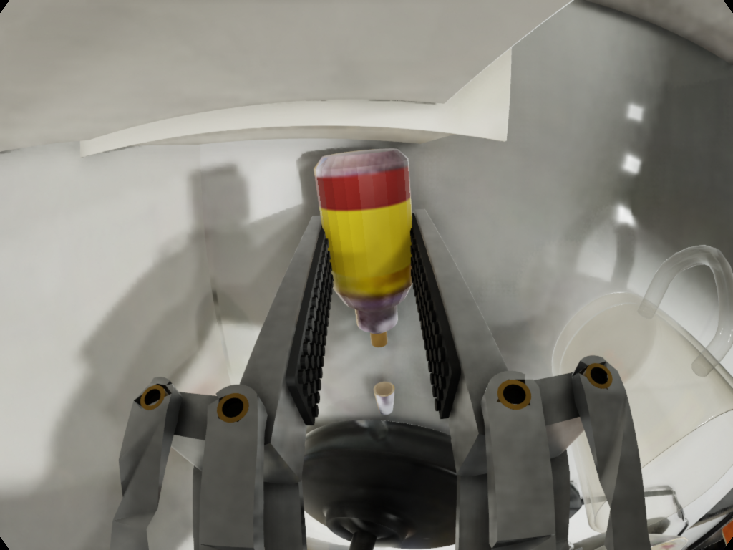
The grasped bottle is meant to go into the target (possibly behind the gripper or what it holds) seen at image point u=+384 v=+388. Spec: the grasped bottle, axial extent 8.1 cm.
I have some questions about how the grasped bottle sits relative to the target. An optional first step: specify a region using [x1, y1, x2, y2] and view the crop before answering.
[250, 240, 430, 420]
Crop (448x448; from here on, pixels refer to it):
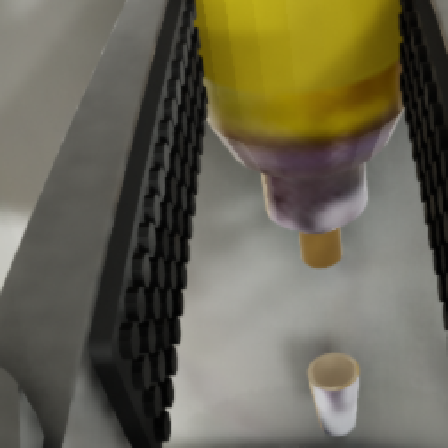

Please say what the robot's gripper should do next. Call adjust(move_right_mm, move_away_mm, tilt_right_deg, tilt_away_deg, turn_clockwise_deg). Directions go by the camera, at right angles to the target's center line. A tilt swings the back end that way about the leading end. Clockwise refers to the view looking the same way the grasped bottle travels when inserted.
adjust(0.2, -0.2, 0, 1, 0)
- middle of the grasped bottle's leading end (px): (321, 255)
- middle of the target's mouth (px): (333, 371)
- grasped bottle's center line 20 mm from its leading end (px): (312, 160)
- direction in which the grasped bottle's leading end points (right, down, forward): [0.10, 0.90, 0.43]
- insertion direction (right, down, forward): [0.09, 0.90, 0.42]

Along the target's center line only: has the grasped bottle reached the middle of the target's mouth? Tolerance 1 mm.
no
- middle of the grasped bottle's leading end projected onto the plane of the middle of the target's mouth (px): (332, 371)
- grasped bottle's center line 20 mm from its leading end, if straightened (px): (313, 159)
